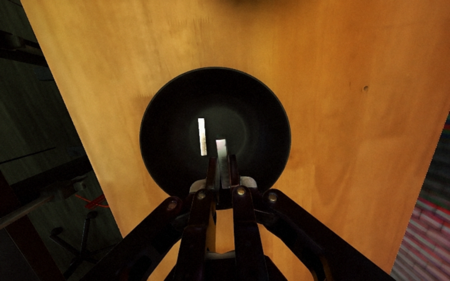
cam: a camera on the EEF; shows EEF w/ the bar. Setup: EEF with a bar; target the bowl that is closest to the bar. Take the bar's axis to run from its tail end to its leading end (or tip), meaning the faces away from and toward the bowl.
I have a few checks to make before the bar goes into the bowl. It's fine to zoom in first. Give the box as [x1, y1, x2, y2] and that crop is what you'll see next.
[90, 0, 360, 270]
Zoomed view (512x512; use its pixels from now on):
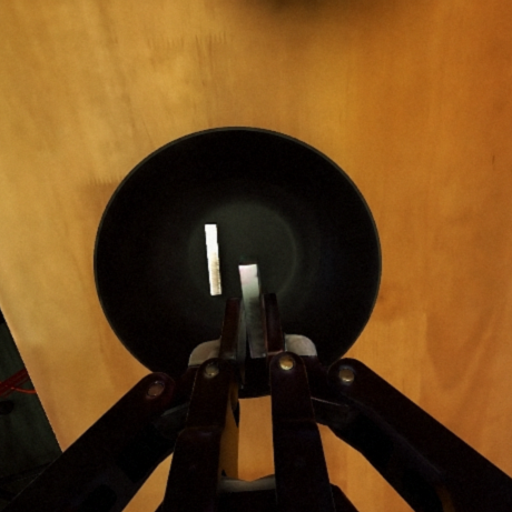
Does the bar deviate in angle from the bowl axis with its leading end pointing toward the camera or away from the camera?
Toward
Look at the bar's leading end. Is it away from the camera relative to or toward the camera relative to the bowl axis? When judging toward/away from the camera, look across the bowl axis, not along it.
Away
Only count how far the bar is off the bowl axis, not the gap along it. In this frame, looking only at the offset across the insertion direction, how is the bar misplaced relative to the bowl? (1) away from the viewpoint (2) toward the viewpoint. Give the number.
1
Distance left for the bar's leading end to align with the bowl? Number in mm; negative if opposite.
+6.8
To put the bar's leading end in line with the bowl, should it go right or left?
Left
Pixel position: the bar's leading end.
(254, 302)
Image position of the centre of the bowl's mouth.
(241, 284)
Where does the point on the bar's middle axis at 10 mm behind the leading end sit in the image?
(254, 311)
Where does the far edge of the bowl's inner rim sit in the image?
(248, 397)
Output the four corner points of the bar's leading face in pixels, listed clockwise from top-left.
(240, 255), (257, 254), (267, 342), (251, 343)
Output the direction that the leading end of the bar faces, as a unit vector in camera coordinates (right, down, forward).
[0.00, -0.38, 0.93]
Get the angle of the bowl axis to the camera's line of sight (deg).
20.4°
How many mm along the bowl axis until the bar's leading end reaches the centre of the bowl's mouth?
12.1 mm
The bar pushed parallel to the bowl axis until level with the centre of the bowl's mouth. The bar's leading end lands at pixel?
(253, 294)
